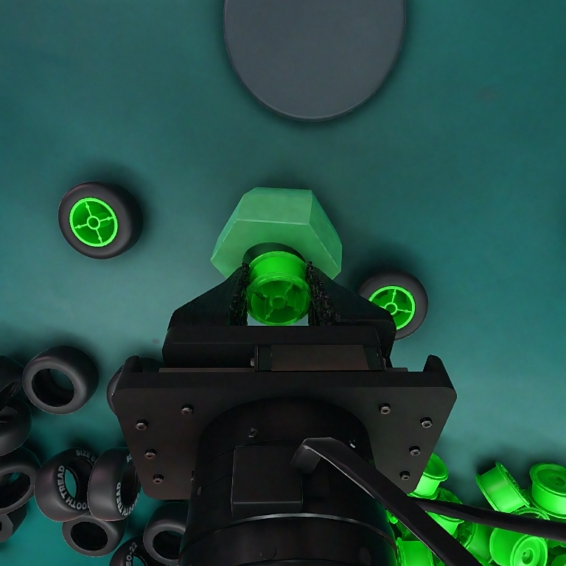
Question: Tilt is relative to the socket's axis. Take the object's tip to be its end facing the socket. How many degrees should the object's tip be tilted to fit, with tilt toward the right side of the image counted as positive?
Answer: 8°
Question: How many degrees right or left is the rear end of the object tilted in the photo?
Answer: 8° right.
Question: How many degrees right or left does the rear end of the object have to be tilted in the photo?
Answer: 8° left.
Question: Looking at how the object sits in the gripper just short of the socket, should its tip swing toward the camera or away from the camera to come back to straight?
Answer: Its tip should swing 12° toward the camera.
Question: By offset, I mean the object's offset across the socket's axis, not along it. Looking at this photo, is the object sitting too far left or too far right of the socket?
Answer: It's sitting too far right.
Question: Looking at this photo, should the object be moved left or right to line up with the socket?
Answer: It should be moved left.
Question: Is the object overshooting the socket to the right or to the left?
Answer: right
